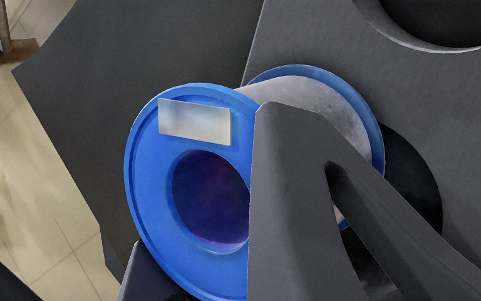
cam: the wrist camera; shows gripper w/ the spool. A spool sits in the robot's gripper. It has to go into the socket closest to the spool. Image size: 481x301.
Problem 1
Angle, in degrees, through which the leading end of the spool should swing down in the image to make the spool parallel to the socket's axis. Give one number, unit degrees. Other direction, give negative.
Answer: 2
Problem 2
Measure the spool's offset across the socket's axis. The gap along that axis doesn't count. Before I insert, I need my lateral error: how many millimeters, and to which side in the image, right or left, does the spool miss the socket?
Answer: 11 mm, left
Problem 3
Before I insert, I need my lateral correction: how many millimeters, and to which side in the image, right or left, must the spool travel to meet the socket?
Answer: 11 mm, right
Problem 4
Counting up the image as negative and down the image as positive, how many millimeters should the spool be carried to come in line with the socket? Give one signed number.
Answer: +15 mm
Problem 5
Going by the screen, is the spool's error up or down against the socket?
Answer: The error is up on the screen.
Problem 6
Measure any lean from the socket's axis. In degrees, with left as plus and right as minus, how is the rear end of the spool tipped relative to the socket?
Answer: +3°
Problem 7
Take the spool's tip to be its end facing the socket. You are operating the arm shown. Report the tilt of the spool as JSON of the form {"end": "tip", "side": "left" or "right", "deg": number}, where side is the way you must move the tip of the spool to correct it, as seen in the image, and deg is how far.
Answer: {"end": "tip", "side": "left", "deg": 3}
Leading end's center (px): (300, 151)
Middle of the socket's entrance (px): (341, 207)
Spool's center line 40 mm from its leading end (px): (210, 200)
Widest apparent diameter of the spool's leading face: 174 px
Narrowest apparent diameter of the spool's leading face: 148 px
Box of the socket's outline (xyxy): [257, 112, 442, 296]
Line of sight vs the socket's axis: 28 degrees
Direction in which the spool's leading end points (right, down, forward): [0.56, -0.26, 0.79]
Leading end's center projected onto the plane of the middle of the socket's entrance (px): (304, 149)
